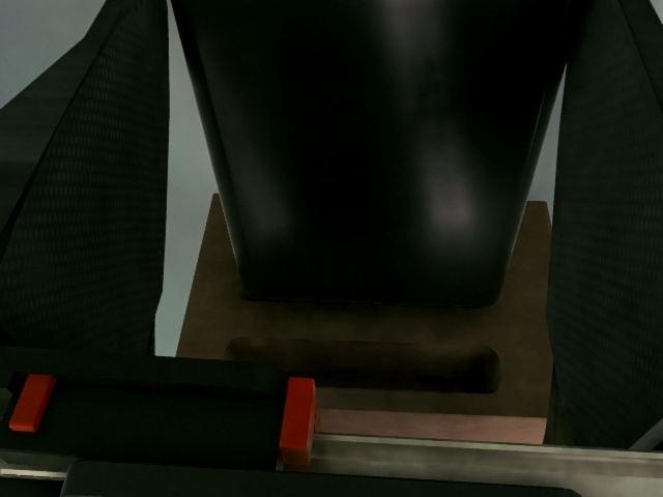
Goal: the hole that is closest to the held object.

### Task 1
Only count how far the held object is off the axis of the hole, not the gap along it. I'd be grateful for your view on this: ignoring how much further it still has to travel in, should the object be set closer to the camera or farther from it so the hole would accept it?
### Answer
farther

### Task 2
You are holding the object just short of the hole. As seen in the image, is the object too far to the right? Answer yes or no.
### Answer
Yes
